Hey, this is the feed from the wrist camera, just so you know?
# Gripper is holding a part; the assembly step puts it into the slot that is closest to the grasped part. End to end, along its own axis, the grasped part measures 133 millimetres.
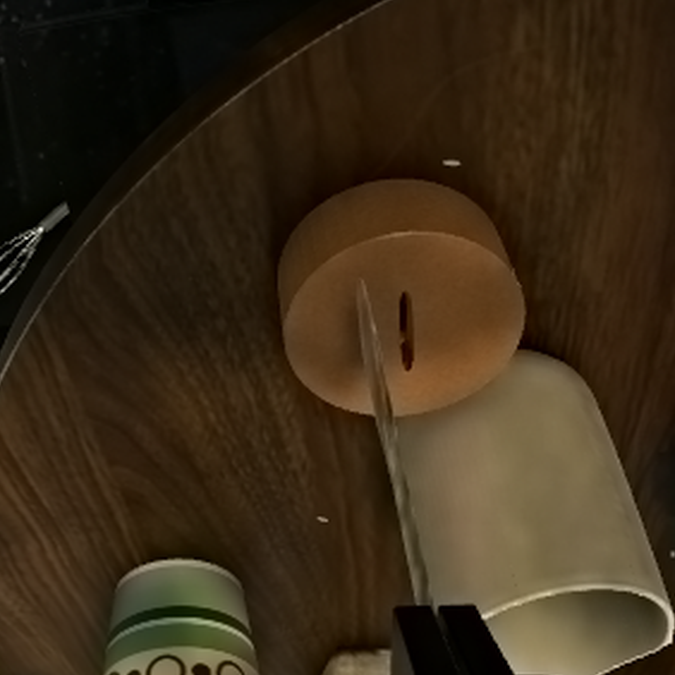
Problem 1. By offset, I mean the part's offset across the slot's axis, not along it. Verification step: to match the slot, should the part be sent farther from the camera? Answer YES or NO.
YES
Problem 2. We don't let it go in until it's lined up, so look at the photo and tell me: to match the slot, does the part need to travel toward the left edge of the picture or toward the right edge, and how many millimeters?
Toward the right edge, 11 mm
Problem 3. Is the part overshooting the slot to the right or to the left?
left
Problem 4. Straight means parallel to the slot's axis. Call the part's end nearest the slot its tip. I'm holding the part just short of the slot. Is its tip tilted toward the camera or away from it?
Away from the camera.
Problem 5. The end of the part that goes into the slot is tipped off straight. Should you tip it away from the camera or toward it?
toward
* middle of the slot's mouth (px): (406, 332)
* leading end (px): (364, 326)
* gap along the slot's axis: 8 mm
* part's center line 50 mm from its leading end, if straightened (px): (392, 460)
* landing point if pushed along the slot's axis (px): (361, 307)
